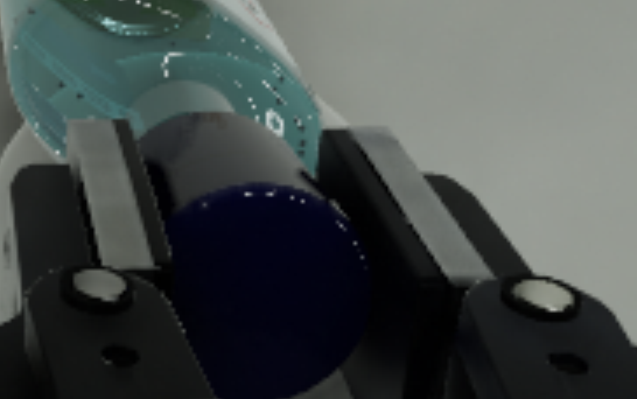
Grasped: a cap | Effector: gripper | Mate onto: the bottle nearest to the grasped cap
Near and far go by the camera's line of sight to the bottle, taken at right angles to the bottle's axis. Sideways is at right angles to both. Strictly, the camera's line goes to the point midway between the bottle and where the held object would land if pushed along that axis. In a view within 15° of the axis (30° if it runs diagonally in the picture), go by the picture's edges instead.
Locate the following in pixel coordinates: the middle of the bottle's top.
(180, 134)
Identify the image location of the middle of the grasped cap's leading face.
(205, 207)
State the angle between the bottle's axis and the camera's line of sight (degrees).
27 degrees
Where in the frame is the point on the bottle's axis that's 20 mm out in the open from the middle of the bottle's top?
(207, 206)
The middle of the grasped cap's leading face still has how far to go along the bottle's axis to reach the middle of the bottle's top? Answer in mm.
21 mm
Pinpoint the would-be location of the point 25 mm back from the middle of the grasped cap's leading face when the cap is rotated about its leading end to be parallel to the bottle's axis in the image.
(250, 321)
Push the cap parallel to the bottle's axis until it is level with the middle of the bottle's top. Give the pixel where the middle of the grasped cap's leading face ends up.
(175, 130)
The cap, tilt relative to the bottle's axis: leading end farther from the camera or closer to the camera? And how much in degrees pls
Farther, 7 degrees
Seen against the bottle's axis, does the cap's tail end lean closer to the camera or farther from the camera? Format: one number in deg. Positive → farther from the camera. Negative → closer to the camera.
-7
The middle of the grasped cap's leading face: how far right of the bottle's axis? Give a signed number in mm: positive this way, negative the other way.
0
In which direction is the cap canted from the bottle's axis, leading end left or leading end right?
Left
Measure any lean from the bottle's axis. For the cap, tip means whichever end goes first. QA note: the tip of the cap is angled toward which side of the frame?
Left
